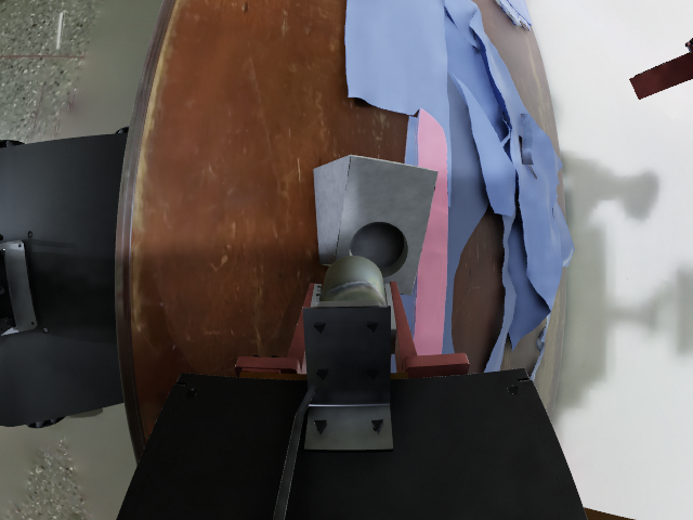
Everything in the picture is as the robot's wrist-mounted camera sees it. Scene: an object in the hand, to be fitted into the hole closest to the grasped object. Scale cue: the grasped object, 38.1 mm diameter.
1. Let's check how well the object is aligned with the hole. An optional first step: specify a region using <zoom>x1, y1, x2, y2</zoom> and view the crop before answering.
<zoom>250, 150, 450, 350</zoom>
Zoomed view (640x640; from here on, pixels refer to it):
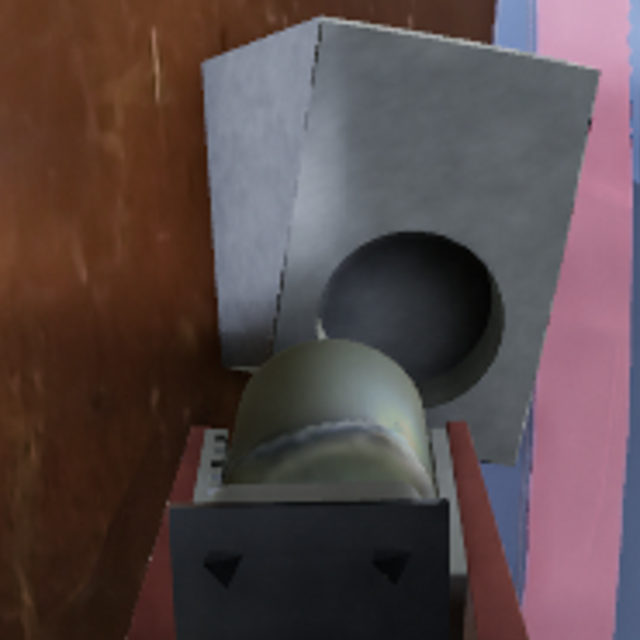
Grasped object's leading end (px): (330, 422)
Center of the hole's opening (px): (411, 323)
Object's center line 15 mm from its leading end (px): (330, 457)
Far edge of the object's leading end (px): (342, 502)
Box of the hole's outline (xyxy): [316, 230, 504, 410]
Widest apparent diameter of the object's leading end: 186 px
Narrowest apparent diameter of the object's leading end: 166 px
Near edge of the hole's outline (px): (400, 231)
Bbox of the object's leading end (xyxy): [237, 336, 422, 502]
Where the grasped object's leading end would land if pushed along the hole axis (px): (330, 409)
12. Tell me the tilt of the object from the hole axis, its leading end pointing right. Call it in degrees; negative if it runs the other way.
1
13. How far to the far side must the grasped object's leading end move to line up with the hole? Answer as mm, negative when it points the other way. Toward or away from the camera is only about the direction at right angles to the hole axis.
-17
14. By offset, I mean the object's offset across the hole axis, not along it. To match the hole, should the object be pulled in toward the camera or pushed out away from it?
Pulled in
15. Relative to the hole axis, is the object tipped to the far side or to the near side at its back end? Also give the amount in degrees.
Far side, 3 degrees
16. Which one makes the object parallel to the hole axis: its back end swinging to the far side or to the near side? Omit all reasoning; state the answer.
Near side
